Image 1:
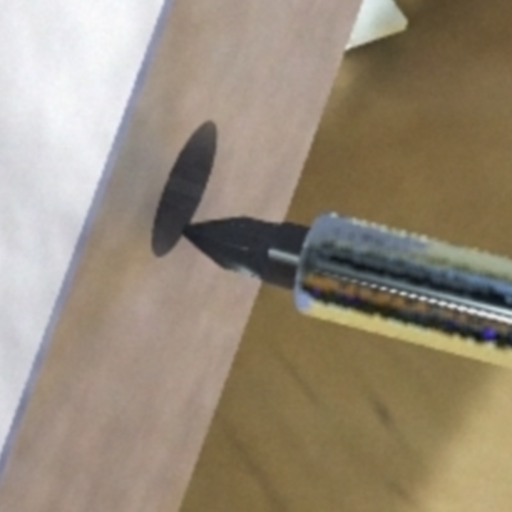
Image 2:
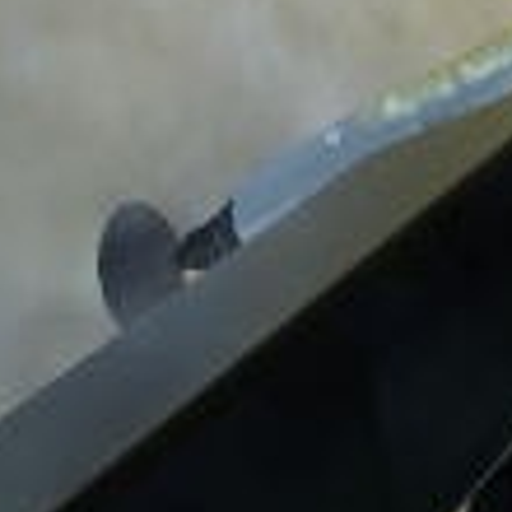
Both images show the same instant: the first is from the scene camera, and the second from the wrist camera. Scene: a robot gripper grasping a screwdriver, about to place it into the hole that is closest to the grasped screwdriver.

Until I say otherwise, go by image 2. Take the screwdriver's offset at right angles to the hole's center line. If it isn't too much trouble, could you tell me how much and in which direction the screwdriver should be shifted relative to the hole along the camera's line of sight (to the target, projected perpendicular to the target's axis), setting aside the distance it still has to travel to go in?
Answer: 3.4 mm toward the camera
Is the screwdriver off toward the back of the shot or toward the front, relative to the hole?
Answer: Toward the back
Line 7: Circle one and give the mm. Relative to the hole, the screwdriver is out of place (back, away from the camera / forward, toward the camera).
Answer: Back, away from the camera, 3.4 mm
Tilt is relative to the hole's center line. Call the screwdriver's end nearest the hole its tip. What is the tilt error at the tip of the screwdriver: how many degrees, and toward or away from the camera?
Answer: 8° away from the camera
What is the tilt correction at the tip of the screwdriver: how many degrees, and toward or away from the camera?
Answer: 8° toward the camera
